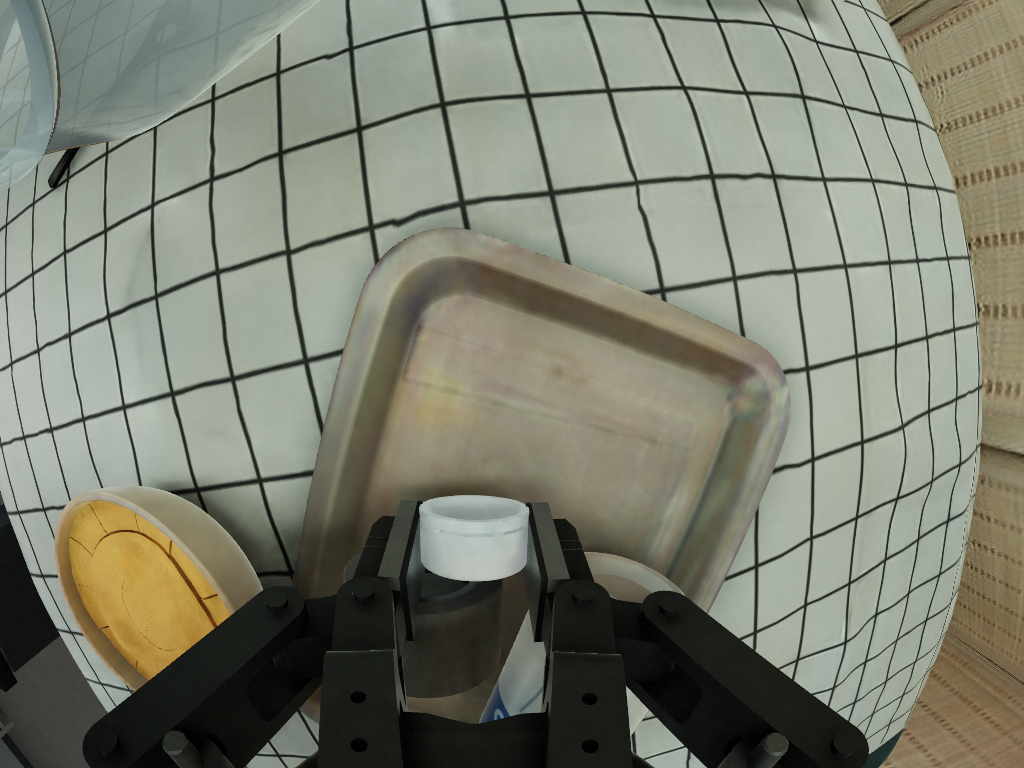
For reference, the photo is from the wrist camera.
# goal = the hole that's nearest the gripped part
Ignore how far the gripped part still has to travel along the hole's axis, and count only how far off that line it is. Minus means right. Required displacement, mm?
15 mm
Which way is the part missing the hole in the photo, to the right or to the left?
It's missing it to the right.
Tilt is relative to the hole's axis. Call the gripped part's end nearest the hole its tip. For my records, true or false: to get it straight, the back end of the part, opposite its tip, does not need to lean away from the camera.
True
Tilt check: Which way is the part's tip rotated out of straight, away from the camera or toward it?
The tip is rotated 7° toward the camera.
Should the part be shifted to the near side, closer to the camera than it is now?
No
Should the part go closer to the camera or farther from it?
Farther
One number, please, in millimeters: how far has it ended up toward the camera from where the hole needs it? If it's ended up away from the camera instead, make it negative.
+8 mm
